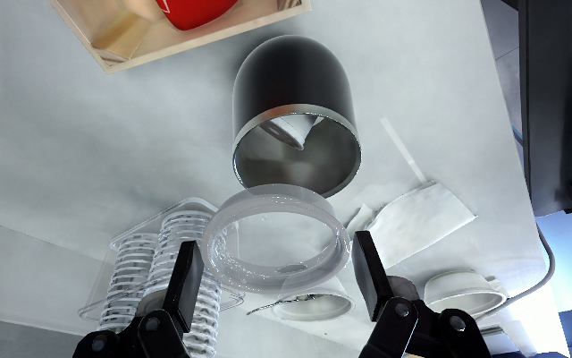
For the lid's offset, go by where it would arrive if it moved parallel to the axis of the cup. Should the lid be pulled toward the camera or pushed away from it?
pulled

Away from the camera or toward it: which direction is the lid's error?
Away from the camera.

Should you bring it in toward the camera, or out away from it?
In toward the camera

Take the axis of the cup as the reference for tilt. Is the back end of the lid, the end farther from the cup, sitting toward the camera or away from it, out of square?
Toward the camera

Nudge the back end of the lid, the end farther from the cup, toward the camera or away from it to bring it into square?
Away from it

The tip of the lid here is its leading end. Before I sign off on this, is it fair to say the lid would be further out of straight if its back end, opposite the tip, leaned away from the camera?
No

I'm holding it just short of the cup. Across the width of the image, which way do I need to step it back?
To the right.

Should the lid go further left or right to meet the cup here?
right

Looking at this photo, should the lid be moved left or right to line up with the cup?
It should be moved right.
